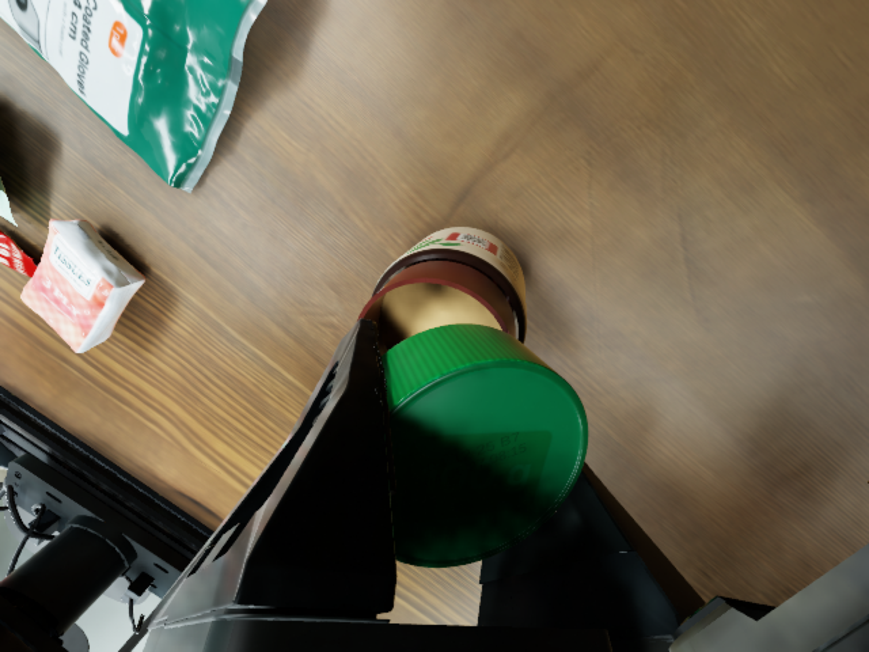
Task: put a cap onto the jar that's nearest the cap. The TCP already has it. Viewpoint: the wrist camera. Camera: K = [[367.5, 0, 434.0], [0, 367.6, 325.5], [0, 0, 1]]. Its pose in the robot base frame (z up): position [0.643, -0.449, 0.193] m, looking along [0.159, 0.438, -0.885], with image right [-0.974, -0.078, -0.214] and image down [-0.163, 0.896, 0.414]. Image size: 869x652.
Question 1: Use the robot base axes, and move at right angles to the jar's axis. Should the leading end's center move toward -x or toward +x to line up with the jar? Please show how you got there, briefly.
Move to the right ≈ -13.9 mm, along [-0.98, 0.19, 0.00]
Move further from the camera ≈ -8.7 mm, along [0.19, 0.98, 0.00]
x: -13.9 × -0.98 + -8.7 × 0.19 = 12.0 mm
Final answer: +x
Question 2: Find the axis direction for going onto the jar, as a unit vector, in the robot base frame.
[0.00, 0.00, -1.00]
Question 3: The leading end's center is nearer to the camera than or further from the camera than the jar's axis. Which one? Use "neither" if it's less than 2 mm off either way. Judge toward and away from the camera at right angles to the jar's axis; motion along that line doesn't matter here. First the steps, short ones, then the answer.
Leading end at [451, 421], jar at [430, 357]
Gap along the axis ≈ 18.5 mm
Pushed straight on, it lands at [460, 389]
Its miss has a component of 20.1 px further from the camera
Scale that way ≈ 2.3 px/mm
Offset = 20.1 / 2.3 = 8.7 mm
Final answer: further
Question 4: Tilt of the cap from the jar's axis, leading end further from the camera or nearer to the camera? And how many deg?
further, 12°
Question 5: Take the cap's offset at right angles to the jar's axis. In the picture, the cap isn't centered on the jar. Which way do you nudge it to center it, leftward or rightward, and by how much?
Leftward, 13.9 mm
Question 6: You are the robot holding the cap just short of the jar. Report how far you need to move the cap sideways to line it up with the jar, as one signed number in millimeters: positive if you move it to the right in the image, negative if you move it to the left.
-13.9 mm
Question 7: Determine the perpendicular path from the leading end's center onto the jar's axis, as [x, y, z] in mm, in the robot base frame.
[12.0, -11.3, 0.0]
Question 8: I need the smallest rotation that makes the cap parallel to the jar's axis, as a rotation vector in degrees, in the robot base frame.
[-6, 28, 0]
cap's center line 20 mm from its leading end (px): [474, 464]
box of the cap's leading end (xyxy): [343, 323, 544, 504]
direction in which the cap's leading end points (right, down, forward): [-0.28, -0.35, 0.90]
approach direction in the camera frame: [0.21, -0.41, 0.88]
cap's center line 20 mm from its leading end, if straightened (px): [438, 468]
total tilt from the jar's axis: 29°
